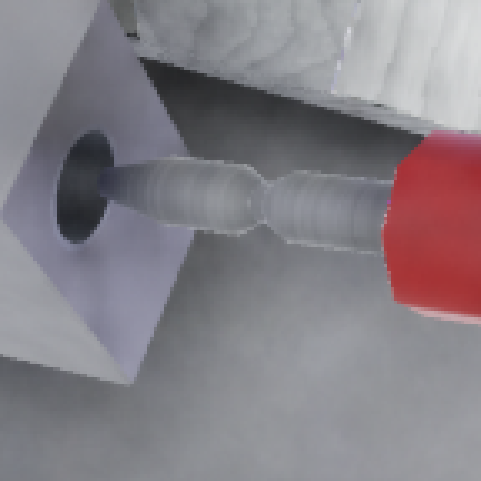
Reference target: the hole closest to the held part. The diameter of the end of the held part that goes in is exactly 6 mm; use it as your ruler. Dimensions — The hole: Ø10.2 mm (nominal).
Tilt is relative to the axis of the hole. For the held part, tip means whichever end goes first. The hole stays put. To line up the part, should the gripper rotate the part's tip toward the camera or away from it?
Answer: Rotate the tip 13° toward the camera.
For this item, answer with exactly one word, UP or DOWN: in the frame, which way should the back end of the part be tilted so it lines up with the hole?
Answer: DOWN
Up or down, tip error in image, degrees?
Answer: Down 4°
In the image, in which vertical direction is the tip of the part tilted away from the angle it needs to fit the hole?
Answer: Down
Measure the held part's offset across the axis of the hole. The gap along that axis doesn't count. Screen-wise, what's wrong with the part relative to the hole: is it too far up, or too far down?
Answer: It's too far up on the screen.
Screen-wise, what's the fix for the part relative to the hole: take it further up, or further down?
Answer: Take it further down on the screen.
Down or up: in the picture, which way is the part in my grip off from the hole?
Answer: up
